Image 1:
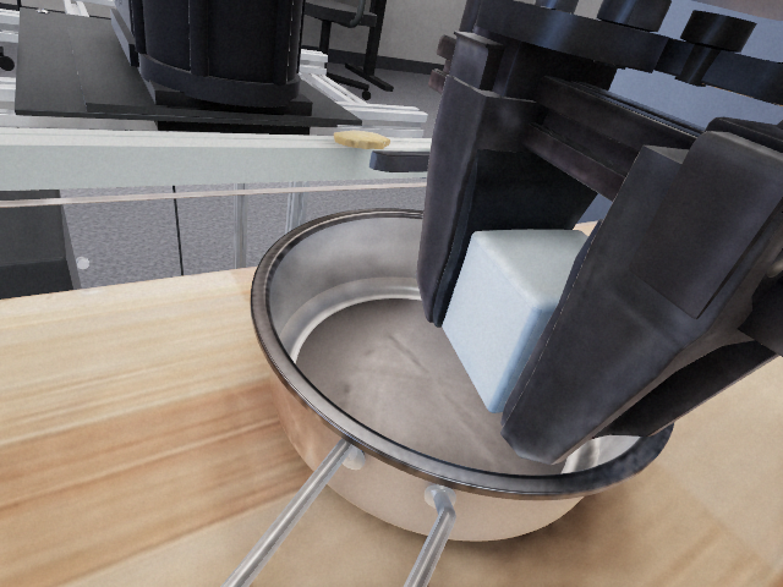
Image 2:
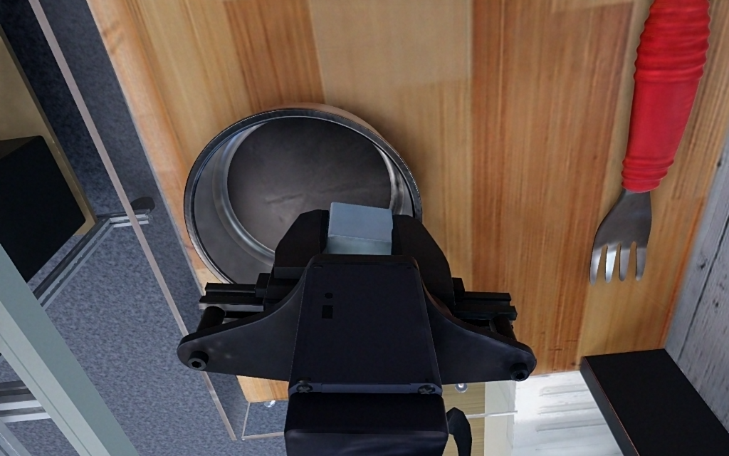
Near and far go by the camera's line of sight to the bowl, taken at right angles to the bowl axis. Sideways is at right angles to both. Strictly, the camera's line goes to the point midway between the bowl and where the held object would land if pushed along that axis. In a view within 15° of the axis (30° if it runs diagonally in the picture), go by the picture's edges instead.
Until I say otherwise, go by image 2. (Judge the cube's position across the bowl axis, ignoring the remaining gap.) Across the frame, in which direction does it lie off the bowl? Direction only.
right

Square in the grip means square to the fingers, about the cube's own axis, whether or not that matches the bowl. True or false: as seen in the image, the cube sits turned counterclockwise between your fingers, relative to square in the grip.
False

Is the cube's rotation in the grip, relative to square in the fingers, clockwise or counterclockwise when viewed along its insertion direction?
Clockwise

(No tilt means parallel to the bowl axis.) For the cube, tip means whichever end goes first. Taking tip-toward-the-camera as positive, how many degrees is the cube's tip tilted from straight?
2 degrees

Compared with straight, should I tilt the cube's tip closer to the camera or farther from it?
Farther from the camera.
